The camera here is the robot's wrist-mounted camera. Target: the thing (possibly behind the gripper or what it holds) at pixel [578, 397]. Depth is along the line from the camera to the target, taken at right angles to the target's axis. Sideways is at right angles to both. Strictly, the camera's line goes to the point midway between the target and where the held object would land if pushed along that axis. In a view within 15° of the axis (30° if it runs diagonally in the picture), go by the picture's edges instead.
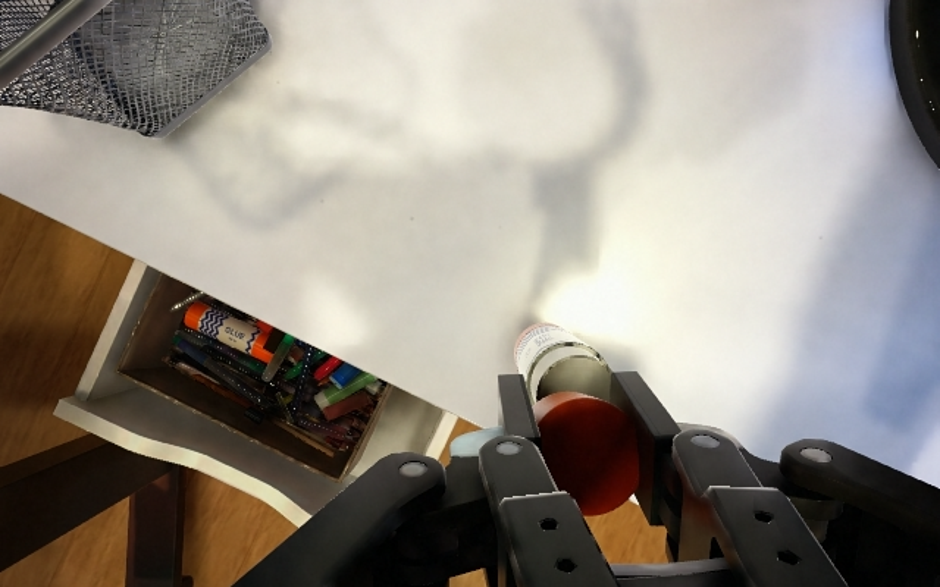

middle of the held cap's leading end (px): (568, 443)
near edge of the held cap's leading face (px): (541, 399)
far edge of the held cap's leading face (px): (596, 487)
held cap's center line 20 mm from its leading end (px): (584, 454)
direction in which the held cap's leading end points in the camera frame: [-0.02, 0.11, 0.99]
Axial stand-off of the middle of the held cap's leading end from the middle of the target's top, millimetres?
Hard to tell when looking along the axis: probably 2 to 21 mm. A look from the side would help.
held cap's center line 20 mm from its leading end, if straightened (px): (580, 466)
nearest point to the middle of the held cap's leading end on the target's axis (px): (582, 402)
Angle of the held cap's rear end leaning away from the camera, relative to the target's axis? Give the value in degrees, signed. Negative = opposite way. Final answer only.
-5
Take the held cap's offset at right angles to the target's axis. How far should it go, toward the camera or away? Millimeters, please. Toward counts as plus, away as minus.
+7 mm
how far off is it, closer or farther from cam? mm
farther, 7 mm
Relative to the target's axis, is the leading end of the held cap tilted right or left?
left
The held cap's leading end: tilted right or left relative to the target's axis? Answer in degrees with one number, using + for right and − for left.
-6
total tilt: 8°
